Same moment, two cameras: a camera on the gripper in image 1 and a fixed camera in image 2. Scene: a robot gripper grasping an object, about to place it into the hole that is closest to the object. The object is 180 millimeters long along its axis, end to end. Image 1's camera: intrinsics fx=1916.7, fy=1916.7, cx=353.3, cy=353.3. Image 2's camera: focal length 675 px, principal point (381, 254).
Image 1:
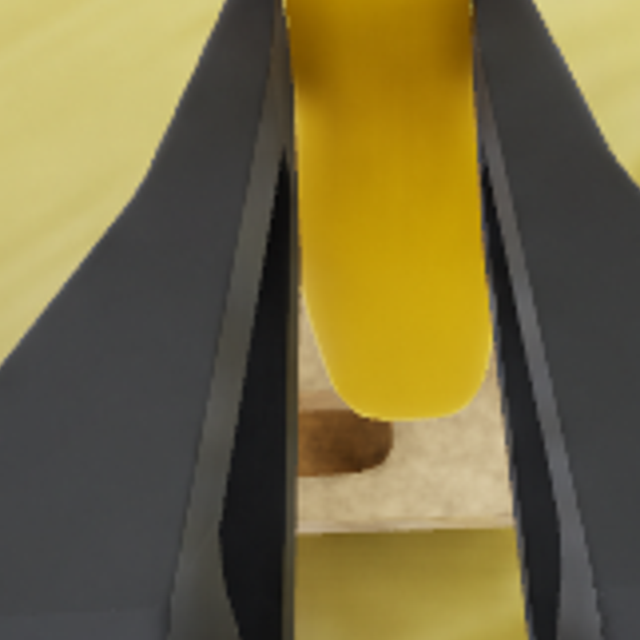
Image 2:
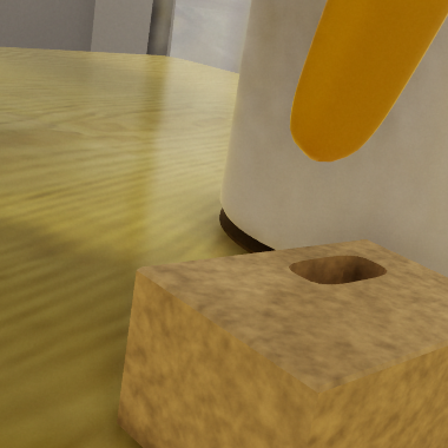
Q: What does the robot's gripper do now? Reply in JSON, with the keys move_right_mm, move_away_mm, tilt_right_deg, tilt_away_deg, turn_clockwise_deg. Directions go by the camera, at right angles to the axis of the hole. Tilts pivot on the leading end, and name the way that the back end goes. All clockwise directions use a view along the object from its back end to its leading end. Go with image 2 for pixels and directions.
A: {"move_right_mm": 8.3, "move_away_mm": 11.3, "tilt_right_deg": -14, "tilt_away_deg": 11, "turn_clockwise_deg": 0}
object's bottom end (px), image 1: (411, 403)
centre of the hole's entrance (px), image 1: (310, 433)
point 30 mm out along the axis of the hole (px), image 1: (296, 410)
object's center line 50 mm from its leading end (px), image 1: (394, 205)
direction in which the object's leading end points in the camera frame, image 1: [0.06, 0.42, 0.90]
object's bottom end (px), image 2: (318, 155)
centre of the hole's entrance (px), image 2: (340, 268)
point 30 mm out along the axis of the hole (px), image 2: (373, 119)
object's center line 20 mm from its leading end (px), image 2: (369, 48)
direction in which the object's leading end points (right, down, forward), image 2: [-0.45, 0.78, 0.43]
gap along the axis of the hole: 23 mm
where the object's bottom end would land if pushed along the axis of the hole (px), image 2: (292, 279)
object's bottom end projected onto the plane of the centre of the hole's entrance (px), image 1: (412, 422)
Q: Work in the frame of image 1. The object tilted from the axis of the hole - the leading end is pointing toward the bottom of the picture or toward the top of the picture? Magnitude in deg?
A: down, 17 deg
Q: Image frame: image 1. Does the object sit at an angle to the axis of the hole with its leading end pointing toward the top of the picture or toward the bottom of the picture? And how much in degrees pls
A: down, 17 deg
